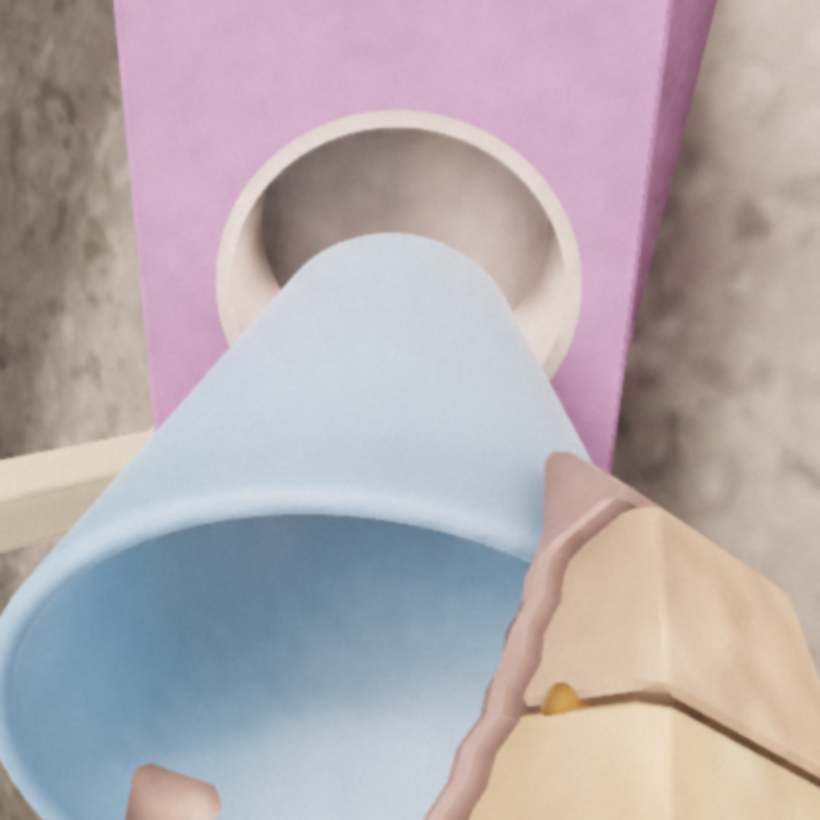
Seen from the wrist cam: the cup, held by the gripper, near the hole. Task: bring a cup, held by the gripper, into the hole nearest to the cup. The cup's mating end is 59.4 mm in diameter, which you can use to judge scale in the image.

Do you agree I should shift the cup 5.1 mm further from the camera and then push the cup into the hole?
No. That move goes the wrong way. Tilt the cup's back end 9° nearer to the camera, pivoting on its leading end. Shift the cup 5.1 mm nearer to the camera. Then slide it straight in.
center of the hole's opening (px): (396, 296)
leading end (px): (394, 332)
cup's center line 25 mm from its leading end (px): (383, 416)
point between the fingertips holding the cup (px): (343, 644)
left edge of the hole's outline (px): (230, 278)
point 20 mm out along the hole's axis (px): (391, 340)
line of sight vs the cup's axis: 33°
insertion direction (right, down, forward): [0.08, -0.48, 0.88]
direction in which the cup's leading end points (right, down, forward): [0.10, -0.61, 0.78]
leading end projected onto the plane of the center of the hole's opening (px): (395, 321)
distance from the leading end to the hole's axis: 5.1 mm
